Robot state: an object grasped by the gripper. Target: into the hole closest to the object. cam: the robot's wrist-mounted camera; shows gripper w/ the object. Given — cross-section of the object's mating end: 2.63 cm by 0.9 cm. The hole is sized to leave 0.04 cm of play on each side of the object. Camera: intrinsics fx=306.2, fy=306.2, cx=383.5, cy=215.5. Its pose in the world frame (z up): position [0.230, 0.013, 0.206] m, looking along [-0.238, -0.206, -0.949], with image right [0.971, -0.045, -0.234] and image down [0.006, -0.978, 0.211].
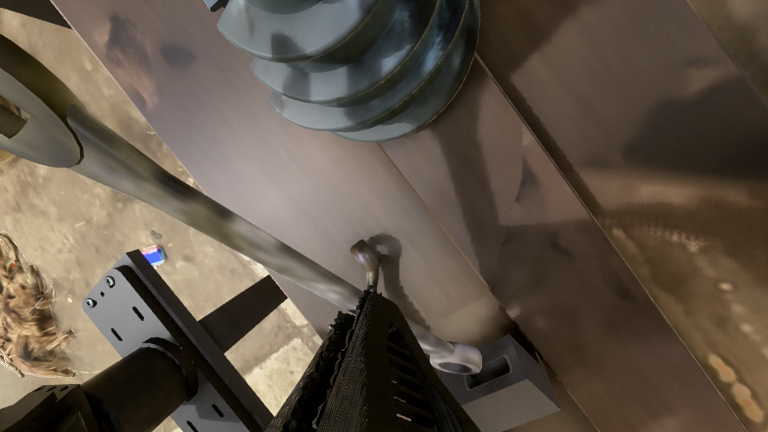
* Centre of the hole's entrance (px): (486, 372)
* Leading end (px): (469, 366)
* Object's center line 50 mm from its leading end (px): (409, 332)
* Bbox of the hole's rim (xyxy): [464, 355, 511, 390]
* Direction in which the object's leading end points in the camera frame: [0.69, 0.55, 0.47]
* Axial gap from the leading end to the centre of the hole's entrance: 15 mm
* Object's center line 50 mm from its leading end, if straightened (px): (412, 319)
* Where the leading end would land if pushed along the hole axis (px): (484, 378)
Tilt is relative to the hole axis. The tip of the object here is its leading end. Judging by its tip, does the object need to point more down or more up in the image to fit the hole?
down
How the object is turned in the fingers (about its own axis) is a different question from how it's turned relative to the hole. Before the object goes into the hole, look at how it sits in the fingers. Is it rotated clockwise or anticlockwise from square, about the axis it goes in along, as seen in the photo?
It's rotated clockwise from square.
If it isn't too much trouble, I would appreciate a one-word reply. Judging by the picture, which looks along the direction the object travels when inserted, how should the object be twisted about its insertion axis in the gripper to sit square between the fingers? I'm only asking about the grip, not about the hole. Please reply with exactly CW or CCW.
CCW
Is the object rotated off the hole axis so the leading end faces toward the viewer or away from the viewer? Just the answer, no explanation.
Away
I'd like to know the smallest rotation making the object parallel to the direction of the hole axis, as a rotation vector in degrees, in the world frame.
[-6, -3, -3]
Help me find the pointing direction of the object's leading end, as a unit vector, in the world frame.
[0.56, -0.66, -0.49]
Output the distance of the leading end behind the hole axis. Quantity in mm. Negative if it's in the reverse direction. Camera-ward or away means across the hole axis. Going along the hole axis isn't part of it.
-1
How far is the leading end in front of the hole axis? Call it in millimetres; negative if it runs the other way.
1
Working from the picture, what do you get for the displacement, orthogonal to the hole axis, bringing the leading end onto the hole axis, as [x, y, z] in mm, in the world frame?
[1.3, 2.2, -2.2]
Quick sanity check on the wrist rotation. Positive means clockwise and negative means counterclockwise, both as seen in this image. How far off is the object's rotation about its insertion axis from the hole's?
21°
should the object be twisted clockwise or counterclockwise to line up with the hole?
counterclockwise
